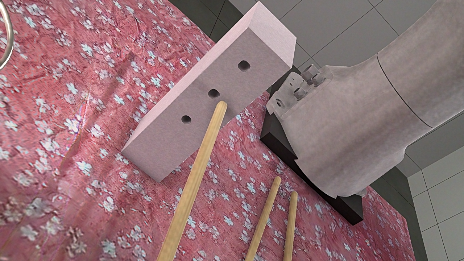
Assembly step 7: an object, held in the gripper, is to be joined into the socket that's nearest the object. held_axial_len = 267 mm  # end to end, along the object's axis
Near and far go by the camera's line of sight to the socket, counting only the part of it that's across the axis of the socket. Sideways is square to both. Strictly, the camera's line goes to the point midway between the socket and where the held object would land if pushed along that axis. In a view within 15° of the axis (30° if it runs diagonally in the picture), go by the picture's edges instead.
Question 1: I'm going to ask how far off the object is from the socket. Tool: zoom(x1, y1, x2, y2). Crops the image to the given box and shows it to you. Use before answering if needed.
zoom(180, 50, 280, 150)
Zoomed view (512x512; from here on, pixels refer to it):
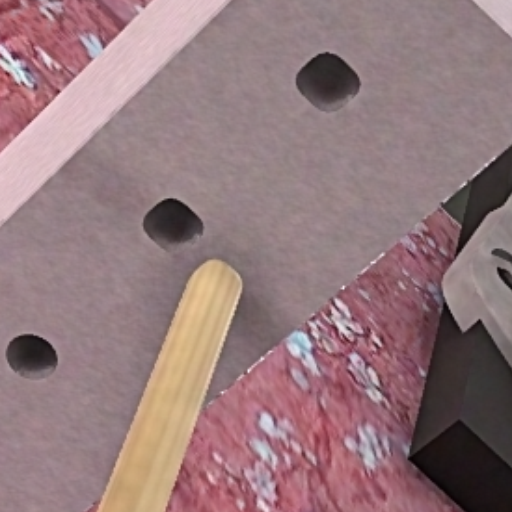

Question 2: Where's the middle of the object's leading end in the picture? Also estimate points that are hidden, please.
x=218, y=276

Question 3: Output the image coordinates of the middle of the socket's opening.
x=173, y=226

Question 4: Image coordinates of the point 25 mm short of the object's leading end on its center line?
x=185, y=365

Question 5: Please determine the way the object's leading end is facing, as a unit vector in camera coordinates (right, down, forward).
[0.16, -0.52, 0.84]

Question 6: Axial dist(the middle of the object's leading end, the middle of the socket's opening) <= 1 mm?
No

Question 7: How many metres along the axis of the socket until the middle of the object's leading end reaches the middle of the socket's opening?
0.0040 m

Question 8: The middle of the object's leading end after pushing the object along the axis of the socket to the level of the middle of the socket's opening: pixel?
x=224, y=262

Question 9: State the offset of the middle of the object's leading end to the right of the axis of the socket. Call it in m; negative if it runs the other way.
0.0086

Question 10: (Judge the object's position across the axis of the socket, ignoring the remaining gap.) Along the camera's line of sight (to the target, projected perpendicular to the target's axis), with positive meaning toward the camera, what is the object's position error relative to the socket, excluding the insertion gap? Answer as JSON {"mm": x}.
{"mm": -2.3}

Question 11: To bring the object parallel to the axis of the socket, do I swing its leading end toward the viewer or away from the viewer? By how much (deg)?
Toward, 1°
